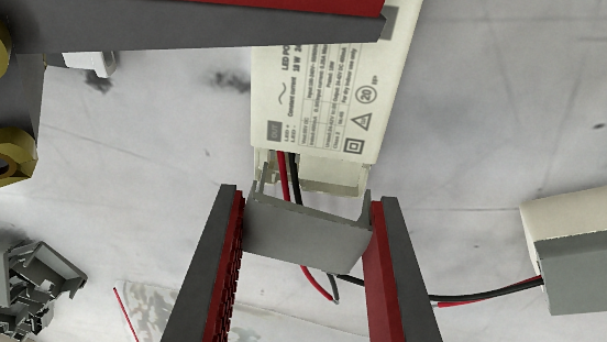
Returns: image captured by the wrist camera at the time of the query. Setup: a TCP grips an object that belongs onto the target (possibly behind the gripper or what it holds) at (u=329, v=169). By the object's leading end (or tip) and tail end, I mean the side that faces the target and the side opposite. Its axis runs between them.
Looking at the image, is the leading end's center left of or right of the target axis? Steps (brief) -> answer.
Leading end at [307, 197], target at [329, 169]
Gap along the axis ≈ 3.6 mm
Pushed straight on, it lands at [308, 190]
Its miss has a component of 18.0 px left
Scale that way ≈ 3.01 px/mm
Offset = 18.0 / 3.01 = 6.0 mm
Answer: left
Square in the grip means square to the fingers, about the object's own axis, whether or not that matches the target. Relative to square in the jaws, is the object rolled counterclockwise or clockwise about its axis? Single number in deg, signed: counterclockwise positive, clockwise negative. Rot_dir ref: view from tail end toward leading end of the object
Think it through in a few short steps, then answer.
Across its leading end, its midline runs from [256, 184] to [357, 210]
Square in the fingers, that would run from [255, 193] to [360, 202]
So it's rolled about 13° clockwise
Answer: -13
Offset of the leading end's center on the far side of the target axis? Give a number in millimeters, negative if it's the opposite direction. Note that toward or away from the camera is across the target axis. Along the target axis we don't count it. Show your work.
Leading end at [307, 197], target at [329, 169]
Gap along the axis ≈ 3.6 mm
Pushed straight on, it lands at [308, 190]
Its miss has a component of 22.9 px farther from the camera
Scale that way ≈ 2.16 px/mm
Offset = 22.9 / 2.16 = 10.6 mm
Answer: 10.6
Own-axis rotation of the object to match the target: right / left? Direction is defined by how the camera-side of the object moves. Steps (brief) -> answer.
Across its leading end, its midline runs from [256, 184] to [357, 210]
Matched to the target, that would run from [255, 192] to [360, 203]
So it's rolled about 12° right
Answer: left
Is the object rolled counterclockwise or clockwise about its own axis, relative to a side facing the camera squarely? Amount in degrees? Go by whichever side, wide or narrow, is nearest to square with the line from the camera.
16° clockwise
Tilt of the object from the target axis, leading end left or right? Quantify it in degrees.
4° left
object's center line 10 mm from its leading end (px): [306, 221]
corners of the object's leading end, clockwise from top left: [264, 161], [370, 189], [345, 229], [249, 205]
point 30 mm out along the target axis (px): [322, 245]
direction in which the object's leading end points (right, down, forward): [0.08, -0.65, 0.76]
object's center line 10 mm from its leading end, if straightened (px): [304, 220]
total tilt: 4°
